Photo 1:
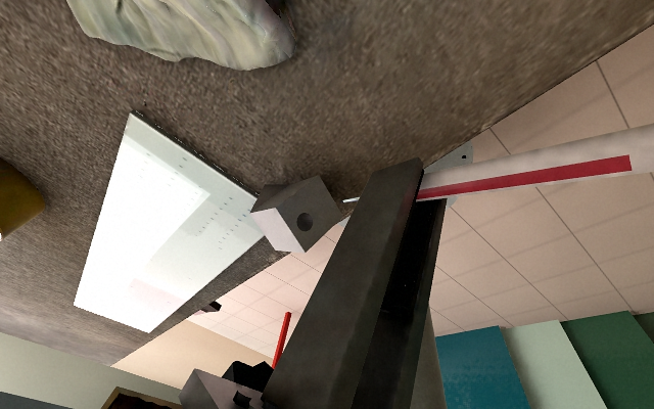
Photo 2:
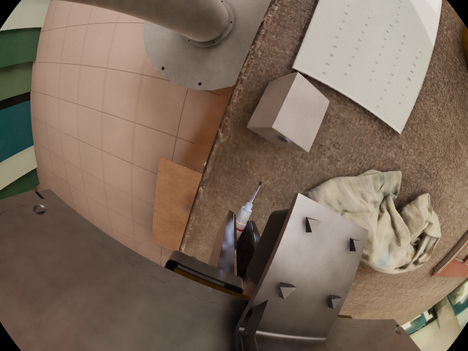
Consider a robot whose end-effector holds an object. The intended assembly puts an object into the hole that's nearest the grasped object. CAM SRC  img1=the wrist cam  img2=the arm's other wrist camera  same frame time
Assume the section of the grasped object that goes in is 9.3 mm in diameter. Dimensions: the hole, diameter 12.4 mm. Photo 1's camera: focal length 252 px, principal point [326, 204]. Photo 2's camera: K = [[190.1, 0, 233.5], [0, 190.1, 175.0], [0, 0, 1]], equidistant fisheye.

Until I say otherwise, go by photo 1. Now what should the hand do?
Shift the object 9.3 mm down in the image and 4.0 mm towards the camera. Then push it straight in.
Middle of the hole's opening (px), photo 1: [305, 222]
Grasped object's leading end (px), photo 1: [340, 201]
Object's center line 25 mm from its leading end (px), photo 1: [373, 196]
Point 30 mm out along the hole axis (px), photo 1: [332, 219]
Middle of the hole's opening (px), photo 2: [280, 138]
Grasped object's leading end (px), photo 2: [261, 181]
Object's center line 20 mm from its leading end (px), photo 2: [249, 204]
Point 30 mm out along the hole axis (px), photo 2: [262, 175]
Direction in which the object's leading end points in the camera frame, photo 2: [0.45, -0.89, -0.06]
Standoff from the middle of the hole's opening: 34.5 mm
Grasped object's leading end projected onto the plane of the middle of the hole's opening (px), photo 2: [280, 141]
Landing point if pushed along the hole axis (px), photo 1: [308, 207]
